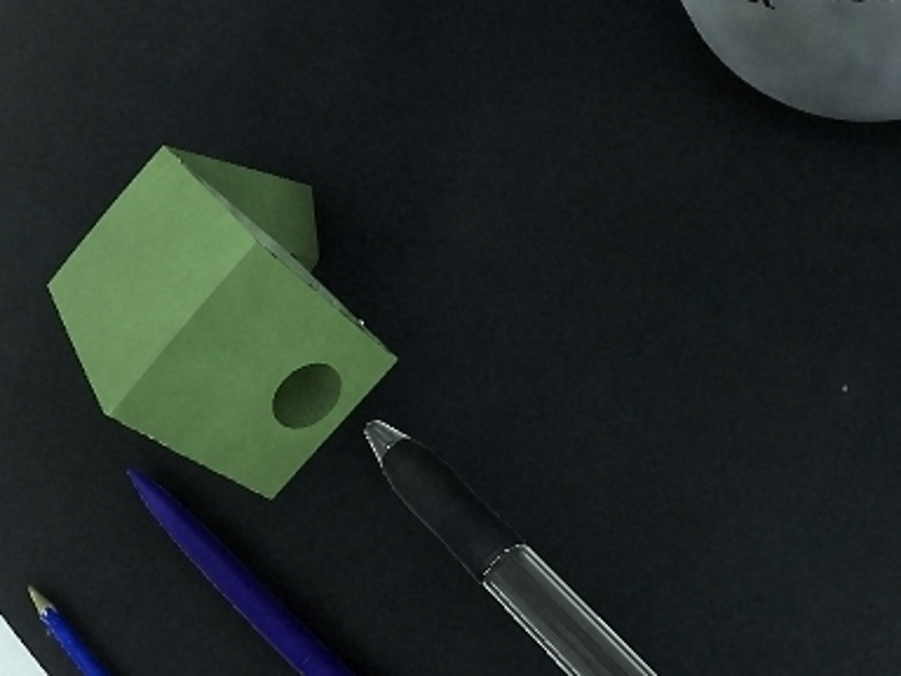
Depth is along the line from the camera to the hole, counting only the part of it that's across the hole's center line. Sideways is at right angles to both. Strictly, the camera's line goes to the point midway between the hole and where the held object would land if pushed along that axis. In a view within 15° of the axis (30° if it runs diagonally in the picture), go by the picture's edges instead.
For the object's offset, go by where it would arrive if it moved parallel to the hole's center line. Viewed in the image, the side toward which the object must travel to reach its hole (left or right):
Left
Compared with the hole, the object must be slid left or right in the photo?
Left
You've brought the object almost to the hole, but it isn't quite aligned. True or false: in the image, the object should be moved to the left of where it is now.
True
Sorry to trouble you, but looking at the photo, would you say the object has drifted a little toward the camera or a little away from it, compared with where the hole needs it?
away
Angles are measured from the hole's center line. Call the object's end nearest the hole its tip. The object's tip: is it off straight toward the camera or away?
Toward, by 5°.
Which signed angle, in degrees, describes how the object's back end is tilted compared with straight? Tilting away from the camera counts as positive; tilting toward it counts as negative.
+5°
